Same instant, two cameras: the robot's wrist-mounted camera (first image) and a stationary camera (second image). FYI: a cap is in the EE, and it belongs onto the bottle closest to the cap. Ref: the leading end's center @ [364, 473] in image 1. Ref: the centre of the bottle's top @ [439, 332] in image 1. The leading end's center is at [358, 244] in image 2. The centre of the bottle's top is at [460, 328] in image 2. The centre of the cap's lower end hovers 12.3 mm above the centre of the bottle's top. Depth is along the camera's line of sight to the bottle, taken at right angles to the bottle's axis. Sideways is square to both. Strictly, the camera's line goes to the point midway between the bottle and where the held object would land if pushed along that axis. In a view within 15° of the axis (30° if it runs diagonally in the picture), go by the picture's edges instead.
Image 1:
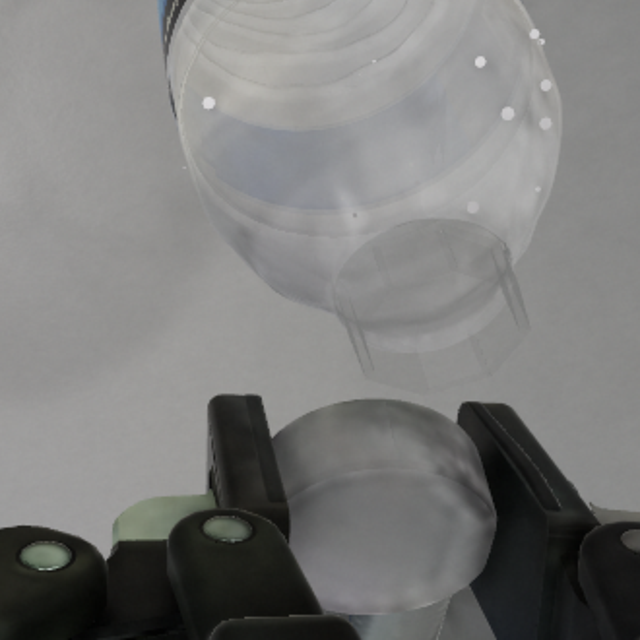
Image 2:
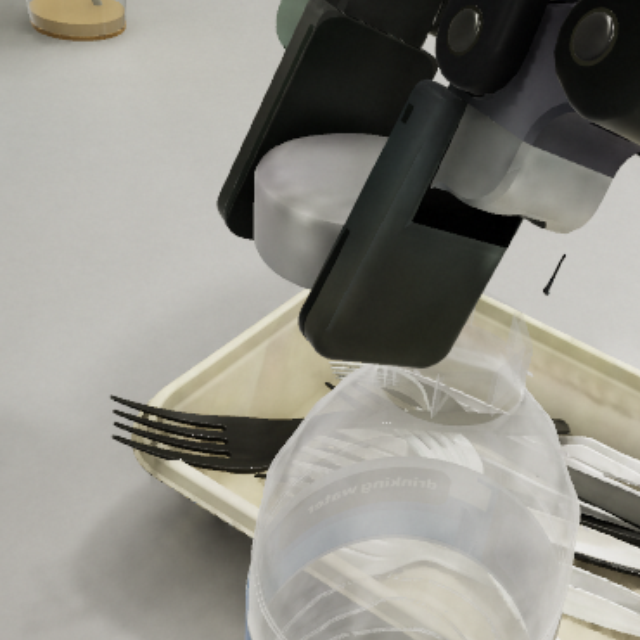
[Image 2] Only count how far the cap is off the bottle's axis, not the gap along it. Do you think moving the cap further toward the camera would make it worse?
No
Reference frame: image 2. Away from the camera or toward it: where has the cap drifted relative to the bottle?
Away from it
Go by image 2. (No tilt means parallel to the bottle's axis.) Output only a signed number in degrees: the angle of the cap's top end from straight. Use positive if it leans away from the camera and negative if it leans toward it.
3
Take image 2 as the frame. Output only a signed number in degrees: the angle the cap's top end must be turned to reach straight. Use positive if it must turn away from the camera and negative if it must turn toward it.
-3
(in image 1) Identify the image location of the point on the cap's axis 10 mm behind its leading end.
[375, 535]
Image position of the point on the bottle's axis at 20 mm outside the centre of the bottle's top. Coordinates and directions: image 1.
[481, 447]
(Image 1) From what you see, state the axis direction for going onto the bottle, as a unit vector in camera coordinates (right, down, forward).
[-0.02, -0.62, 0.79]
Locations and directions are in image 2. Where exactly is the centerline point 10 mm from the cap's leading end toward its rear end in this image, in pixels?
[363, 185]
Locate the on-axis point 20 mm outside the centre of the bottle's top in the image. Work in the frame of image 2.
[480, 225]
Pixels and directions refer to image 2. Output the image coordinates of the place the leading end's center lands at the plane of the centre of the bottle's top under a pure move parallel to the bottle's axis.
[351, 308]
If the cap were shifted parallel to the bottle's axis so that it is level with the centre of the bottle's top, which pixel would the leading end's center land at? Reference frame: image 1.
[346, 404]
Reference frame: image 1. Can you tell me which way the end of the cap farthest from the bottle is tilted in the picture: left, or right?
Left
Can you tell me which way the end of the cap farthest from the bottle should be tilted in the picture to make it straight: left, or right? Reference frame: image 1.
Right
